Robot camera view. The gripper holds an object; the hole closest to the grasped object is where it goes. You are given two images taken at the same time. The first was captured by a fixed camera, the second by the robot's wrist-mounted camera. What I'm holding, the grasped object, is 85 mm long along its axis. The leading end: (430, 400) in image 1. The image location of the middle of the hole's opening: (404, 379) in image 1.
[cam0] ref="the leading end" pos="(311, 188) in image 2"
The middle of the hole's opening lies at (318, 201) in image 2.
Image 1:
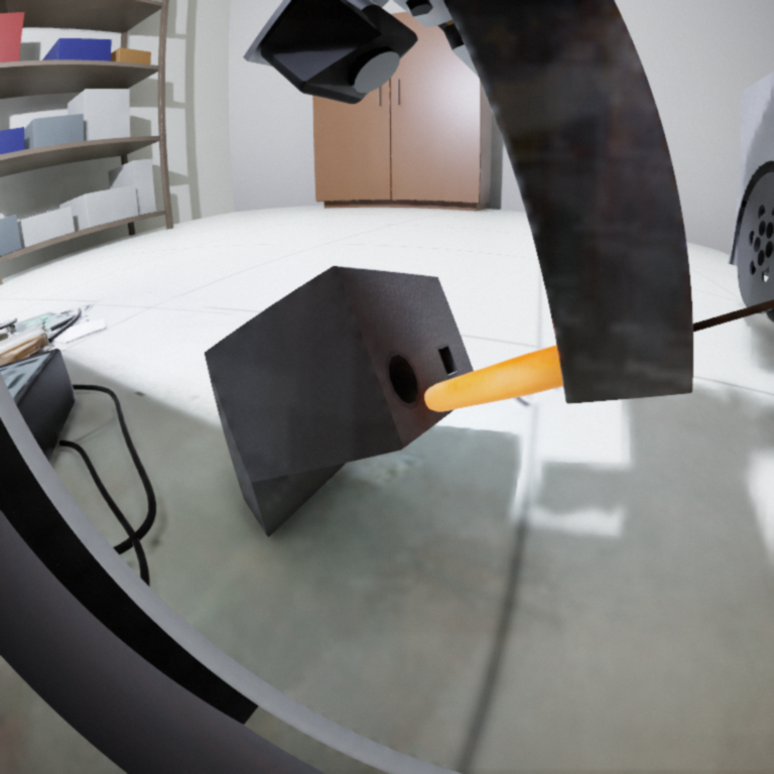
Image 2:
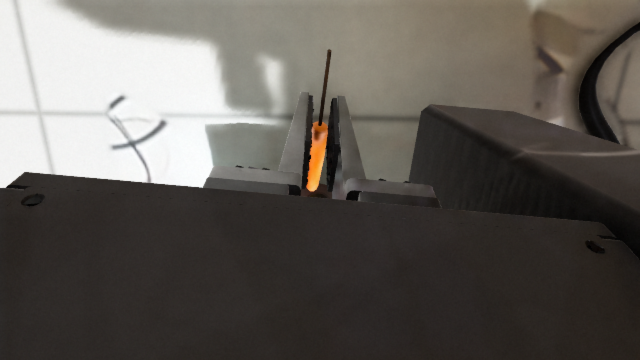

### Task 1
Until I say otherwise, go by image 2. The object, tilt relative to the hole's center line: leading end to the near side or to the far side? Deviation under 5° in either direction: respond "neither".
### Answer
neither
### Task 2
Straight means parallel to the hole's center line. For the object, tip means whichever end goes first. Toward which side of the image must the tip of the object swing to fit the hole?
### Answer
Right
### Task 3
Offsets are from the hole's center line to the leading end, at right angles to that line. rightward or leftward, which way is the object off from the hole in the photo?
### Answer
leftward
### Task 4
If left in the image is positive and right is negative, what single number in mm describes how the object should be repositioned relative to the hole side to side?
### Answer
-3.9 mm
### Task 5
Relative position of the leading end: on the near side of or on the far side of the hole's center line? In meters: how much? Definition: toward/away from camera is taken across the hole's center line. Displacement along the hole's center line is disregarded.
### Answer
far side, 0.0086 m
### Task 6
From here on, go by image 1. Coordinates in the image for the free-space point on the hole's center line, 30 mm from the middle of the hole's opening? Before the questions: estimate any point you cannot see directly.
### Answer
(524, 336)
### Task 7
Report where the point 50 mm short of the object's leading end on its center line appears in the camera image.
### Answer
(634, 344)
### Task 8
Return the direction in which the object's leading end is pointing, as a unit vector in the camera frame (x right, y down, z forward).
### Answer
[-0.78, 0.24, 0.58]
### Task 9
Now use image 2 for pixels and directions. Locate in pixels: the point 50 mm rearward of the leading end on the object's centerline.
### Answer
(320, 118)
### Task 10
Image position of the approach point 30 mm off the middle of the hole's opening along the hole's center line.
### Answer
(319, 164)
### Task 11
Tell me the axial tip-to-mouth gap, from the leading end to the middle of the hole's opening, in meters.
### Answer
0.0014 m
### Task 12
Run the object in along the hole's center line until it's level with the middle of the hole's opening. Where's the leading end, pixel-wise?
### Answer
(311, 189)
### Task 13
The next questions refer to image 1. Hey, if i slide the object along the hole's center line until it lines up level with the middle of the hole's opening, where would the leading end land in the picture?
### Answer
(425, 401)
